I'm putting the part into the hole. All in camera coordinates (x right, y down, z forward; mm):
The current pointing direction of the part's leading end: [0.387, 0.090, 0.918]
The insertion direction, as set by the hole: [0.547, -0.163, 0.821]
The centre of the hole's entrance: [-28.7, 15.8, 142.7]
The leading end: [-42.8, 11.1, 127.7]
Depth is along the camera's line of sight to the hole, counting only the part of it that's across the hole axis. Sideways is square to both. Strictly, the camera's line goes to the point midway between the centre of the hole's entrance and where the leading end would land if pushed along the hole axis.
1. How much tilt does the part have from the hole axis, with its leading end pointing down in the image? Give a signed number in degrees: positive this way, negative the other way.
11

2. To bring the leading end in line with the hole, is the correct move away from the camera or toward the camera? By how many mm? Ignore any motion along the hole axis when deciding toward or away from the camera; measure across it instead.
toward, 1.2 mm

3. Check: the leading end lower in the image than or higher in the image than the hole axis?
higher

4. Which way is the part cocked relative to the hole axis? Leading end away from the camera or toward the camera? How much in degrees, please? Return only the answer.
away, 14°
